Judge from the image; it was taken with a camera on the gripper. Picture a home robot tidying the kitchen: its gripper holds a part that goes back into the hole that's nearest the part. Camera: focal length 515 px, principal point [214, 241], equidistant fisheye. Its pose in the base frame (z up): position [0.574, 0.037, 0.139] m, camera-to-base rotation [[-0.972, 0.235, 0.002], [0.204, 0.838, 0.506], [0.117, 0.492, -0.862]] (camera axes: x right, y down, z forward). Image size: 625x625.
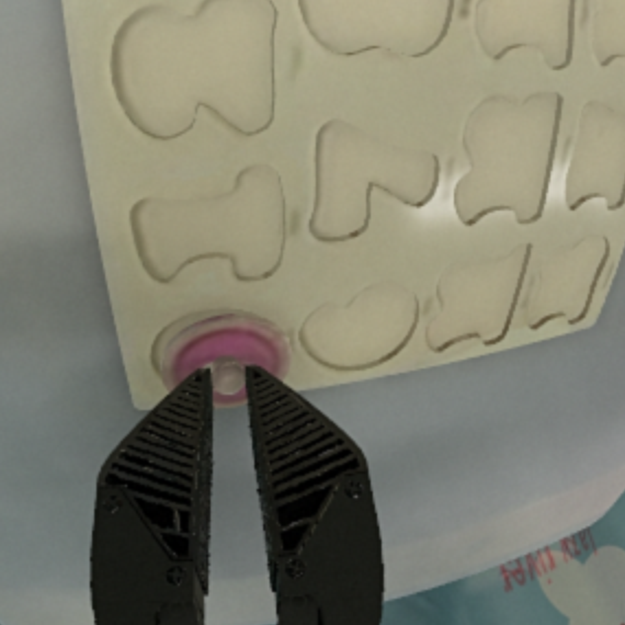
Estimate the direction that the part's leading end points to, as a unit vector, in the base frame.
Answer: [0.03, 0.06, -1.00]
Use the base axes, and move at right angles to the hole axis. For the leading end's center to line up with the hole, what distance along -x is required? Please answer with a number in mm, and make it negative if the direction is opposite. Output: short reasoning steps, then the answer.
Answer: Move right ≈ -3.3 mm, along [-1.00, 0.06, 0.00]
Move to the far side ≈ -0.1 mm, along [0.06, 1.00, 0.00]
x: -3.3 × -1.0 + -0.1 × 0.06 = 3.3 mm
Answer: -3.3
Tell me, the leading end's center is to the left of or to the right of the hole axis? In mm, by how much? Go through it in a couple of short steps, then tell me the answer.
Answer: Leading end at [226, 362], hole at [215, 354]
Gap along the axis ≈ 5.3 mm
Pushed straight in, it lands at [224, 352]
Its miss has a component of 9.5 px right
Scale that way ≈ 2.86 px/mm
Offset = 9.5 / 2.86 = 3.3 mm
Answer: right, 3.3 mm
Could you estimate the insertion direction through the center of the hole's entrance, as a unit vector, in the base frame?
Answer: [0.00, 0.00, -1.00]
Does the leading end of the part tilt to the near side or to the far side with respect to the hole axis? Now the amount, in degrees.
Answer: far side, 3°
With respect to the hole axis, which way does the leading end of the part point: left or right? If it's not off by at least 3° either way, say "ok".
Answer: ok
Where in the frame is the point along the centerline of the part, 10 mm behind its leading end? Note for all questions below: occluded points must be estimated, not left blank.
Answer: [231, 381]
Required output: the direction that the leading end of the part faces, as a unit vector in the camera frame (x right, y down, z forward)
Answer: [-0.14, -0.44, 0.89]
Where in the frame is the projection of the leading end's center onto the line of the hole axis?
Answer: [216, 364]
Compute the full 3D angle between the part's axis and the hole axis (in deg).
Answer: 4°
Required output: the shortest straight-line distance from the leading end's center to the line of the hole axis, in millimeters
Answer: 3.3 mm
